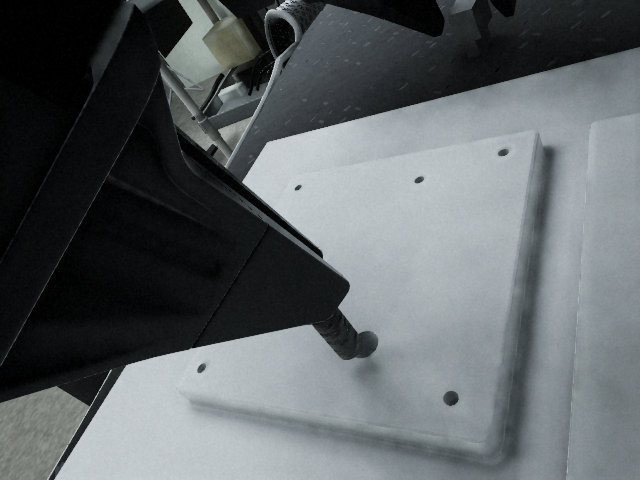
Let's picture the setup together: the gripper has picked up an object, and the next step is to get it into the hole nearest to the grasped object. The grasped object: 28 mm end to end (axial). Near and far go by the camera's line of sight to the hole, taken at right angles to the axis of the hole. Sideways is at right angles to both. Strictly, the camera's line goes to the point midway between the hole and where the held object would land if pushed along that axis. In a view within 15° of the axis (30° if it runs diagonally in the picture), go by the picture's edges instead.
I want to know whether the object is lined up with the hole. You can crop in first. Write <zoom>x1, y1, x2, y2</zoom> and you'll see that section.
<zoom>310, 310, 410, 410</zoom>
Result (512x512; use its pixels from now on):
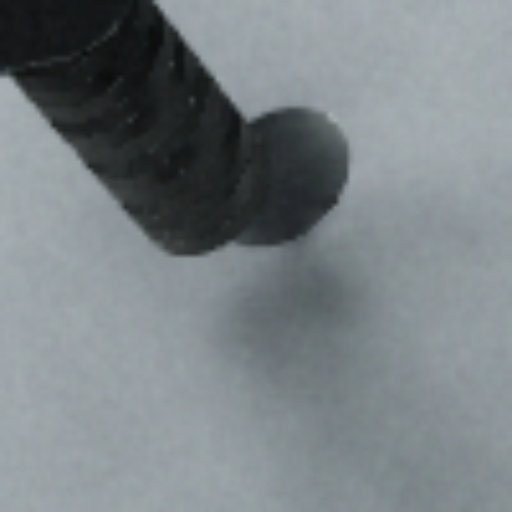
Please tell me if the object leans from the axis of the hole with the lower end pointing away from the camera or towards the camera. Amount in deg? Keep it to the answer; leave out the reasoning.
0 degrees
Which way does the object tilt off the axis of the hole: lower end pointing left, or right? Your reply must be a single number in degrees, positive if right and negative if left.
-1
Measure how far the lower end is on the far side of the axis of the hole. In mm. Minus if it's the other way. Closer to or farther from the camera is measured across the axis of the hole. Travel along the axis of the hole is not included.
-2.8
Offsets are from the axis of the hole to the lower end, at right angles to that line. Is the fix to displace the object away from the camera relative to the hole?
Yes
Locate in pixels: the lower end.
x=208, y=192
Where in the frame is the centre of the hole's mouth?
x=276, y=175
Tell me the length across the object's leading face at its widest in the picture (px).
151
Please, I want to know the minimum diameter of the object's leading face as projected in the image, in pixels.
111
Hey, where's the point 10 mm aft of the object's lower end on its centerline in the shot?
x=124, y=89
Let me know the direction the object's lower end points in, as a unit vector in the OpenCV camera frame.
[0.48, 0.66, 0.58]
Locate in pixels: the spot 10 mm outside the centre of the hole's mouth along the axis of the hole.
x=196, y=77
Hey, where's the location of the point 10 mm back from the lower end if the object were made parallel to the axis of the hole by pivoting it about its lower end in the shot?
x=121, y=91
